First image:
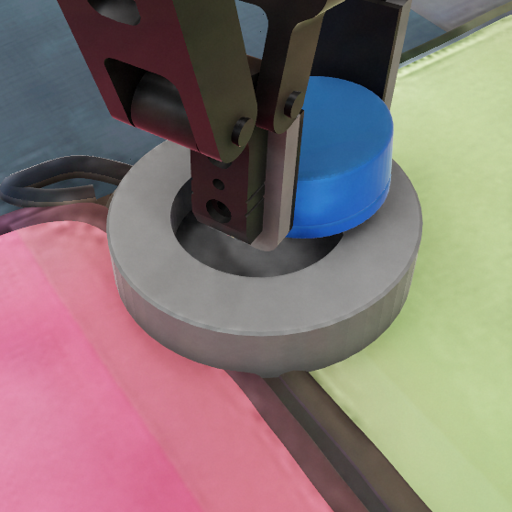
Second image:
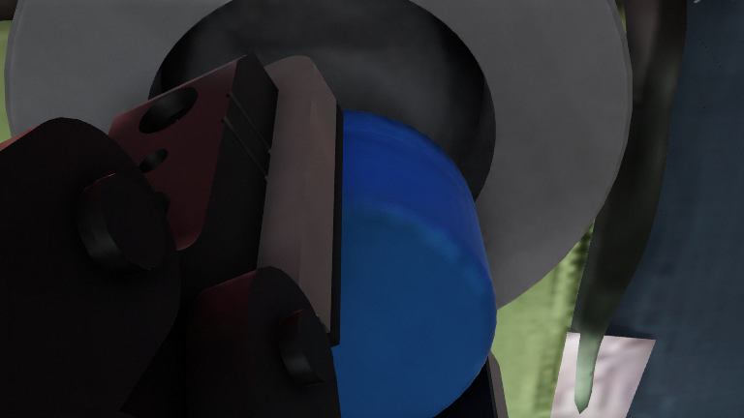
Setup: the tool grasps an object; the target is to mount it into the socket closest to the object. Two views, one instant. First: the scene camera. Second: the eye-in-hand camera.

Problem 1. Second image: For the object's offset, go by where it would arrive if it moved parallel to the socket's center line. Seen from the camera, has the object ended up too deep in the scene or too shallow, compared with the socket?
Too deep
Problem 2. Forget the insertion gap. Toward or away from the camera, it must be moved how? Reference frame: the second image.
Toward the camera
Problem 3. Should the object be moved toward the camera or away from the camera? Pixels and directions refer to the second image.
toward the camera
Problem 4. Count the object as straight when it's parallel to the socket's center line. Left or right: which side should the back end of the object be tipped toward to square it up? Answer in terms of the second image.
Left
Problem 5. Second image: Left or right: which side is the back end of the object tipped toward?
Right
